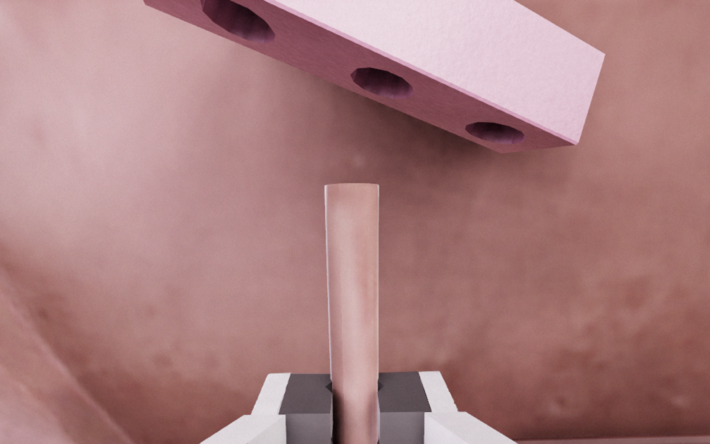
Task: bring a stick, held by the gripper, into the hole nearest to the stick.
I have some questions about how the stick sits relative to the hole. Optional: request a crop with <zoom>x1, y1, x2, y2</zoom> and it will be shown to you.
<zoom>140, 0, 580, 440</zoom>
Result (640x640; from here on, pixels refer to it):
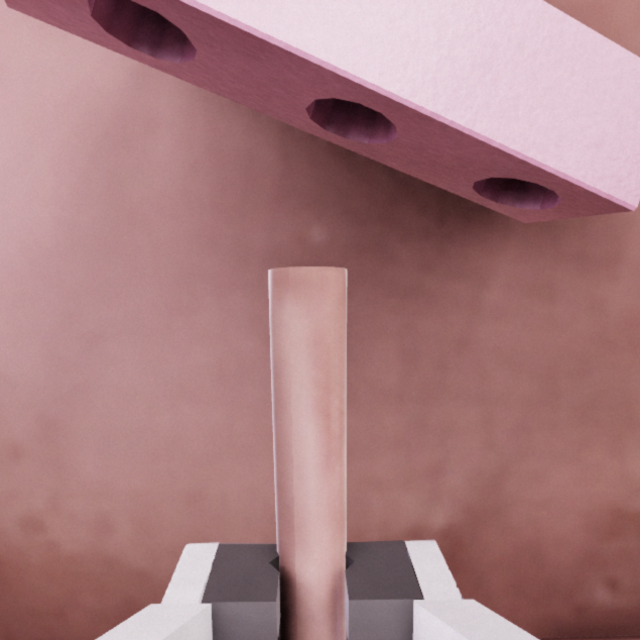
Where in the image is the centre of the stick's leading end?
[307, 269]
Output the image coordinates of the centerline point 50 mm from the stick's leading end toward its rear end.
[311, 600]
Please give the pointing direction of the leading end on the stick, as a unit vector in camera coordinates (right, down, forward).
[-0.01, -1.00, -0.02]
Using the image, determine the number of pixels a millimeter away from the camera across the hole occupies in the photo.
2.5
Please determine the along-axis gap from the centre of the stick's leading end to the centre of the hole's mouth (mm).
21.7 mm
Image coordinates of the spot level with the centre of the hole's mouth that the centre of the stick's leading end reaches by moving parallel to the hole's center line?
[349, 130]
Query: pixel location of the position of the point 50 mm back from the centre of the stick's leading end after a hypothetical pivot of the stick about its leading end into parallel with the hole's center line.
[212, 589]
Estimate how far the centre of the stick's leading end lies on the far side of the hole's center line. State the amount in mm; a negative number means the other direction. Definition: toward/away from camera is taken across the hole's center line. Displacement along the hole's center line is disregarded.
3.3
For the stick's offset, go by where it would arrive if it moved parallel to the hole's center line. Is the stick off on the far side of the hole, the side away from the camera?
Yes
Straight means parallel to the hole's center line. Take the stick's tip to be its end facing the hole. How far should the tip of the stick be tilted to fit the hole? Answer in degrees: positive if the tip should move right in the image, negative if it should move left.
+17°
